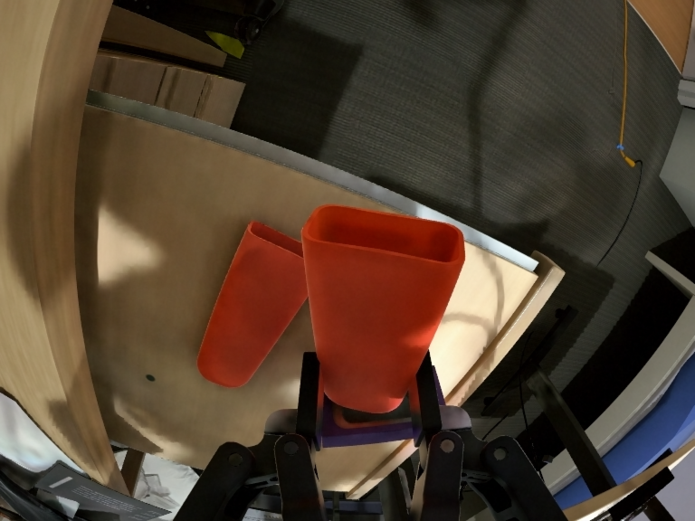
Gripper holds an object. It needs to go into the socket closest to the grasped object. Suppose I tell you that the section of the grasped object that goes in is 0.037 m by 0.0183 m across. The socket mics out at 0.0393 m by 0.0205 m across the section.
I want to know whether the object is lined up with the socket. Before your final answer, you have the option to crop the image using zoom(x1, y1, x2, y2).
zoom(220, 190, 490, 460)
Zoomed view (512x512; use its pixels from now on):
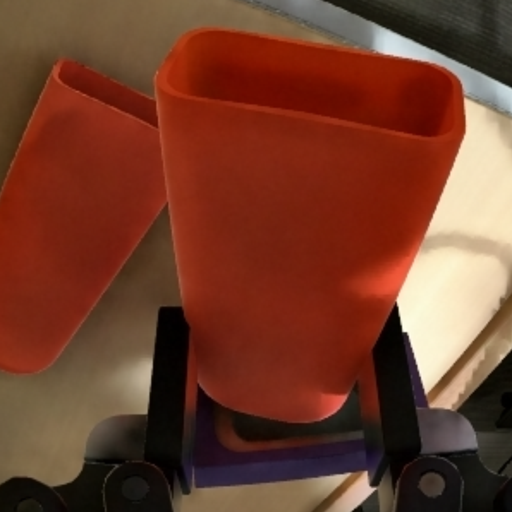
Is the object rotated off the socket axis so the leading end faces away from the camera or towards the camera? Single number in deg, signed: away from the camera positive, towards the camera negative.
-1
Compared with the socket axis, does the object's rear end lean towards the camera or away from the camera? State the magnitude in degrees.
away, 1°
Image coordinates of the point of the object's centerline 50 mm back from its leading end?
(285, 289)
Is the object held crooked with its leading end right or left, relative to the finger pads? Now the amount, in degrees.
left, 3°
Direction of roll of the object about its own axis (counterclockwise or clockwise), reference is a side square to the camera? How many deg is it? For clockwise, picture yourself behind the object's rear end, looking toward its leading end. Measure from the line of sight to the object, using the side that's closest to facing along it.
clockwise, 5°
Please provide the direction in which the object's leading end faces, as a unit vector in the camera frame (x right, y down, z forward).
[-0.03, 0.76, 0.65]
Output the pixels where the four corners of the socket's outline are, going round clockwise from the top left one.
(227, 376), (363, 364), (379, 428), (234, 443)
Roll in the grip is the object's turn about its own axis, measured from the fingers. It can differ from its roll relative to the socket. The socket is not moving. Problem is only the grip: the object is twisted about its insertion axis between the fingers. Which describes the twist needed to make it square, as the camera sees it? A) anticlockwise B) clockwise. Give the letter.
A
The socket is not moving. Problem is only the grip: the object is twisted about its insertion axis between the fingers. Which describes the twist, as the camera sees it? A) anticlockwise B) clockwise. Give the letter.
B
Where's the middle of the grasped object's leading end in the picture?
(269, 394)
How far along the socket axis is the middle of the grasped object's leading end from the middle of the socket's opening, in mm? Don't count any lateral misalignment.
2.9 mm
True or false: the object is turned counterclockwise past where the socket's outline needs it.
False
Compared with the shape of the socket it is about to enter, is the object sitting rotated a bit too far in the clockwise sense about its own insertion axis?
Yes
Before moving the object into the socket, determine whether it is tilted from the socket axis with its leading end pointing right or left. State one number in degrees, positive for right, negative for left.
+1
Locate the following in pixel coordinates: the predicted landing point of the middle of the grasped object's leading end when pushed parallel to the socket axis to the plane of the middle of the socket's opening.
(268, 398)
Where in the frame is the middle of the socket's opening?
(302, 403)
